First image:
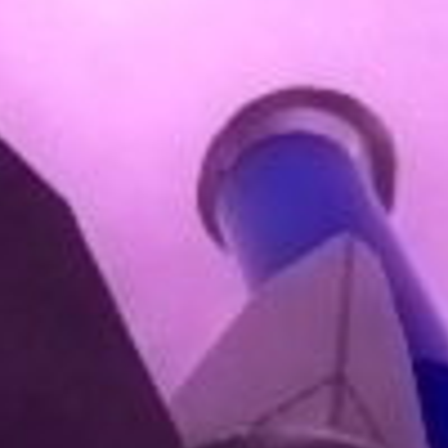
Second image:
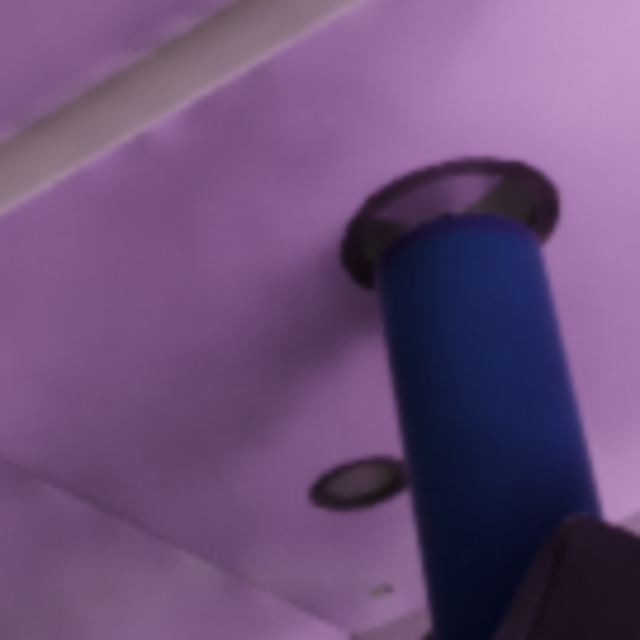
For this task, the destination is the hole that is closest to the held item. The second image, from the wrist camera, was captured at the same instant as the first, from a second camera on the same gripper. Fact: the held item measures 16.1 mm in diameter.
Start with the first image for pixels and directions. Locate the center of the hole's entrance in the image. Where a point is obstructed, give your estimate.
(298, 185)
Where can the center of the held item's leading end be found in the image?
(291, 199)
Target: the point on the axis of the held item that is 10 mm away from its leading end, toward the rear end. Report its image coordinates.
(310, 241)
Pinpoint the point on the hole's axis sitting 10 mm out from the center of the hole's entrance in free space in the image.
(319, 217)
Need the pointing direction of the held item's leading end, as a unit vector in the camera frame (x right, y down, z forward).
[-0.27, -0.29, 0.92]
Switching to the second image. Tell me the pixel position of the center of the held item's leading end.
(457, 260)
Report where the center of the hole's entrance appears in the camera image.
(449, 231)
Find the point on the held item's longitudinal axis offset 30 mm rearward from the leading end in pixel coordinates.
(513, 546)
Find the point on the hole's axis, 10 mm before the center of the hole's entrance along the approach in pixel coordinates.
(475, 315)
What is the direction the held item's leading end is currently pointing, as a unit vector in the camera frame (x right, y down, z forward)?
[-0.11, -0.83, 0.54]
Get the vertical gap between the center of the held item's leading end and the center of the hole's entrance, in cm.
0.48 cm
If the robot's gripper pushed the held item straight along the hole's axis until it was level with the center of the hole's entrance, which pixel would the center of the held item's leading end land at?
(445, 221)
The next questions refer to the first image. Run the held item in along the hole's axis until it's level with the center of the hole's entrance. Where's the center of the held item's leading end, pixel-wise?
(281, 184)
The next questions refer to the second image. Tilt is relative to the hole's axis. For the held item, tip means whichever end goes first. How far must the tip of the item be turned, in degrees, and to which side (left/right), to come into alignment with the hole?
5 degrees, left
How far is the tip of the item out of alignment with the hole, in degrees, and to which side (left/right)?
5 degrees, right
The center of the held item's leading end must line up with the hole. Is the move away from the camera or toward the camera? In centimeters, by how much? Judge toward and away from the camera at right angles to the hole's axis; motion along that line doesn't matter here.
Away, 0.18 cm
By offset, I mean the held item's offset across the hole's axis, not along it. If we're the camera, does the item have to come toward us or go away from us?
away from us
